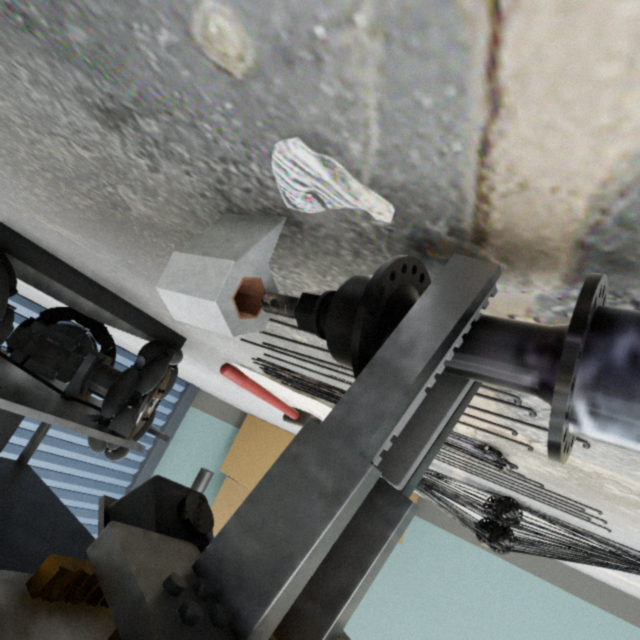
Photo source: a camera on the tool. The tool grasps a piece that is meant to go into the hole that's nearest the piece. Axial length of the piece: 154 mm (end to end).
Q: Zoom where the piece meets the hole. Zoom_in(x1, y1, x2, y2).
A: zoom_in(190, 190, 390, 390)
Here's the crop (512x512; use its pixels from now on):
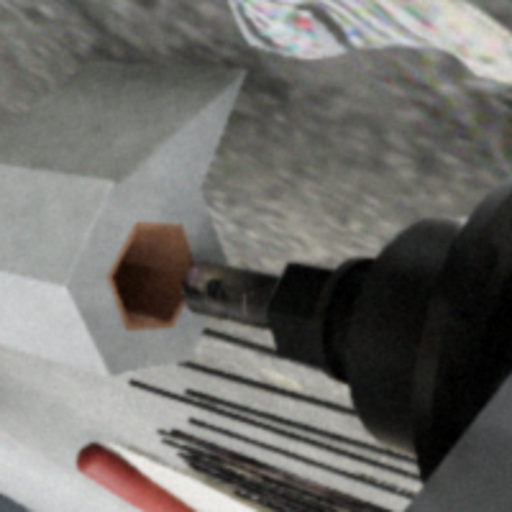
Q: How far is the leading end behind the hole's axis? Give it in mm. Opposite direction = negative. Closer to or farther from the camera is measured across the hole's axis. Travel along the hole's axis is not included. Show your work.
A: Leading end at [197, 286], hole at [154, 276]
Gap along the axis ≈ 1.5 mm
Pushed straight in, it lands at [190, 285]
Its miss has a component of 36.5 px away from the viewer
Scale that way ≈ 5.11 px/mm
Offset = 36.5 / 5.11 = 7.1 mm
So: 7.1
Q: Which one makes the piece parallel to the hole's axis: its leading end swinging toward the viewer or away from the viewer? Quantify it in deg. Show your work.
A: If it were straight, the piece would be seen about 46° from end-on
It's seen about 45° from end-on
Its rear end leans 46 - 45 = 1° toward the viewer, so its leading end points away from the viewer
So: toward, 1 degree
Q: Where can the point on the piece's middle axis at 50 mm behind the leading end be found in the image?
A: [499, 351]
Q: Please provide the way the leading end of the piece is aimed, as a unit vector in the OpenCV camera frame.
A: [-0.77, -0.18, 0.61]
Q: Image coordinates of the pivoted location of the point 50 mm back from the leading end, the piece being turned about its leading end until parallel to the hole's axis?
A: [501, 354]
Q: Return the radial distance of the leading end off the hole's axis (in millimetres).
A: 7.1 mm
